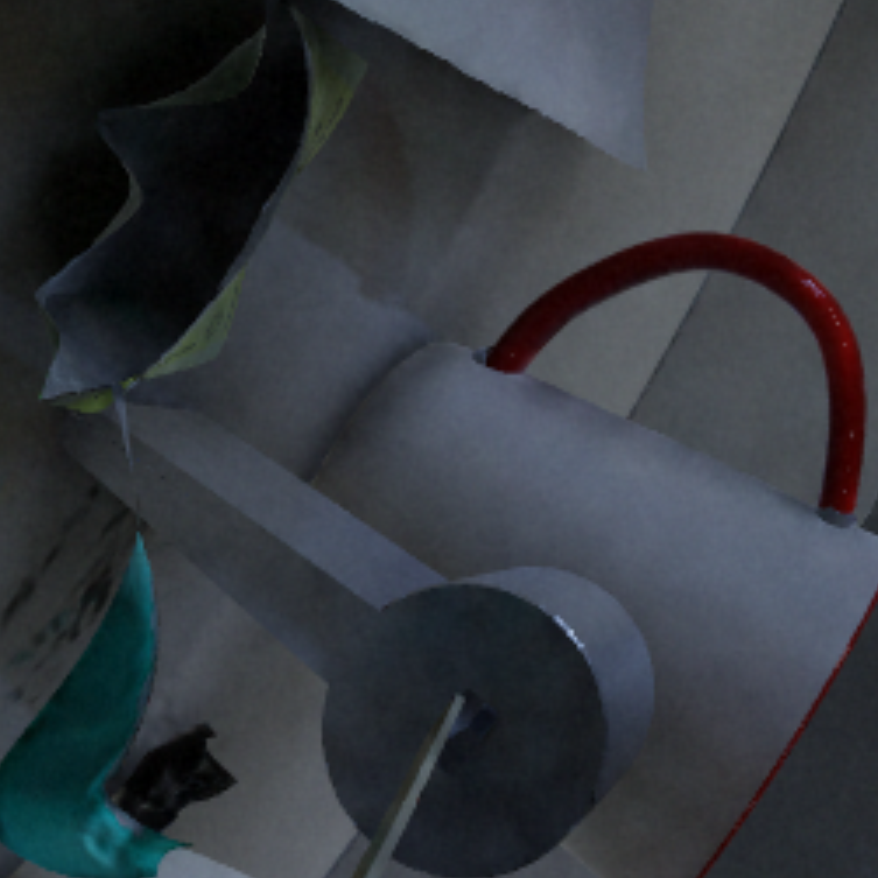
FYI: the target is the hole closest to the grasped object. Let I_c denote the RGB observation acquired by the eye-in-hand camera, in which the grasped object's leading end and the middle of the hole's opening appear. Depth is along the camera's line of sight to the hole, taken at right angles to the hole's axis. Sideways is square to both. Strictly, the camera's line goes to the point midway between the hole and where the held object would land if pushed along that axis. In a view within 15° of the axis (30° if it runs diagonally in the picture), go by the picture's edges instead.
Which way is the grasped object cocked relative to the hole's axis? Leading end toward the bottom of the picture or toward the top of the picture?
up

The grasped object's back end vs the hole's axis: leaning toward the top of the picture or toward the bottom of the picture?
down

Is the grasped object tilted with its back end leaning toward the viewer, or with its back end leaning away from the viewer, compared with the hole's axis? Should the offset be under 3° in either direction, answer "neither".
toward

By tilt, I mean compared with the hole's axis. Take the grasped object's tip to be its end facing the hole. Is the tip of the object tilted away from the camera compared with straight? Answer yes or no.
yes
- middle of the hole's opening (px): [459, 733]
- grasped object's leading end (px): [448, 711]
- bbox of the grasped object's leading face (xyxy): [430, 689, 466, 733]
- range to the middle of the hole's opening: 17.8 cm
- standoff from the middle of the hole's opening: 2 mm
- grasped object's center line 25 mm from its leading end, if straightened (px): [380, 744]
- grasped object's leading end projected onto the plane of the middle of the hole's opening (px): [452, 709]
